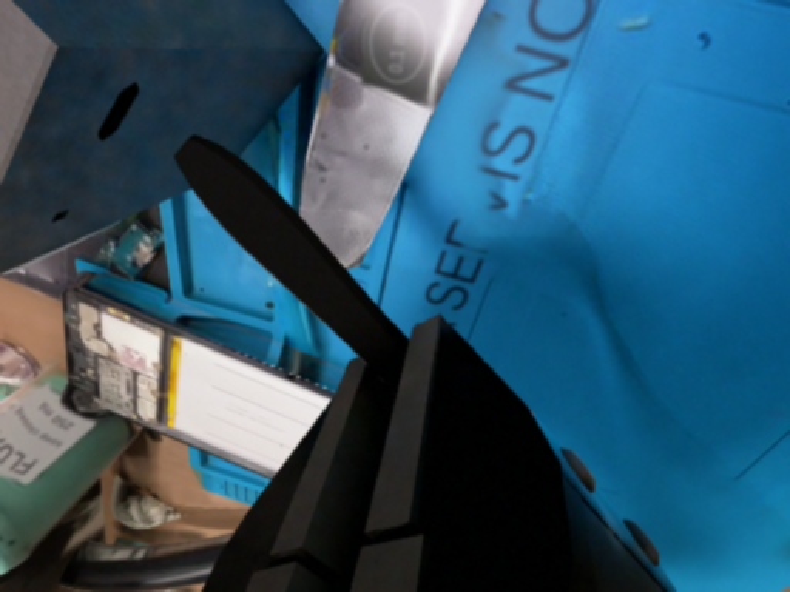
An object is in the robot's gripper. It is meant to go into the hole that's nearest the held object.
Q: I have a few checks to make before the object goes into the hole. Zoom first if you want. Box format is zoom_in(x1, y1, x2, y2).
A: zoom_in(0, 10, 420, 430)
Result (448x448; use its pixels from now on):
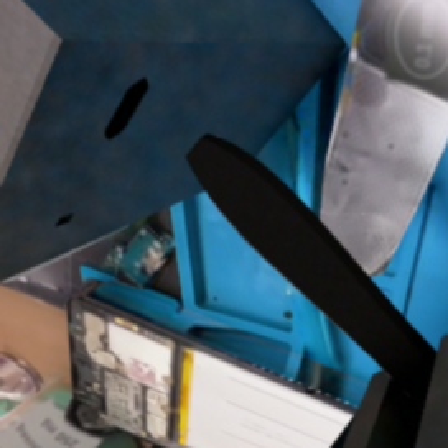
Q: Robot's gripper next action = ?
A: Swing the object's back end 4° toward the camera, pivoting on its leading end. Shift the object 3.5 mm down in the image and 8.7 mm away from the camera. Then slide it straight in.
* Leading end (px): (197, 145)
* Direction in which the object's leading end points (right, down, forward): [-0.63, -0.70, -0.33]
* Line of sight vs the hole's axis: 67°
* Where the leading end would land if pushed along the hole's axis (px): (122, 69)
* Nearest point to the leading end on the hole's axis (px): (192, 175)
